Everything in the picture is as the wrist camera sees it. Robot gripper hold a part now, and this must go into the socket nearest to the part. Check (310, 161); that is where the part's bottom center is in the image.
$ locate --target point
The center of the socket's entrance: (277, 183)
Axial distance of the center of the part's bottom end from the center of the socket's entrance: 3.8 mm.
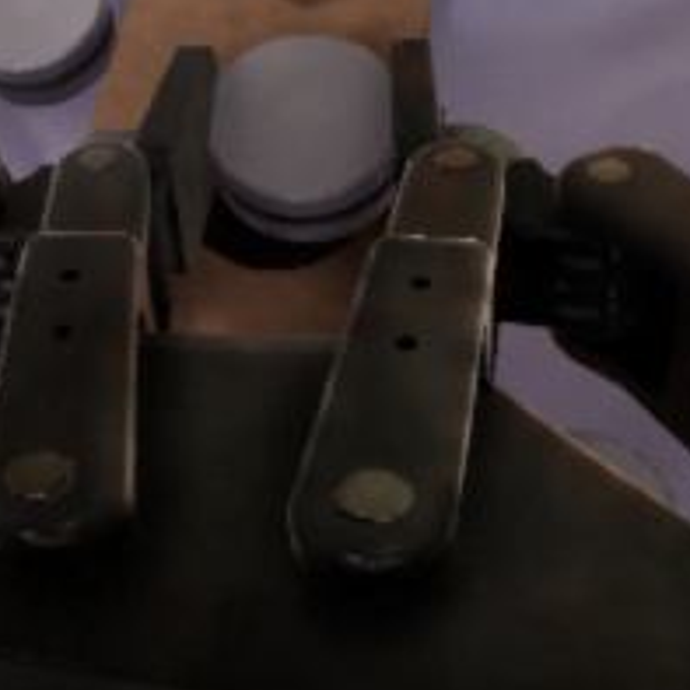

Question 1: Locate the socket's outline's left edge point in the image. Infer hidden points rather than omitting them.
(182, 202)
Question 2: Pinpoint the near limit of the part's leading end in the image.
(332, 242)
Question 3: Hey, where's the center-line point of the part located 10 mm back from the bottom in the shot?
(305, 130)
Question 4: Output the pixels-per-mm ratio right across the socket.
5.6
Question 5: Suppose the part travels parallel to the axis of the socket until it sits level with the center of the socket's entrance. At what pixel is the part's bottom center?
(312, 172)
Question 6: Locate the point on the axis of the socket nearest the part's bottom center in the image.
(274, 173)
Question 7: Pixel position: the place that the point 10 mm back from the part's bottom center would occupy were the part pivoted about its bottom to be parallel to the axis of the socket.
(304, 133)
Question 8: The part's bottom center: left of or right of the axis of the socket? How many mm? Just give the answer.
6.6 mm right
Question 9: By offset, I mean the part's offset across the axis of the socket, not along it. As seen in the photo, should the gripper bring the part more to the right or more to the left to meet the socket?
It should bring it more to the left.
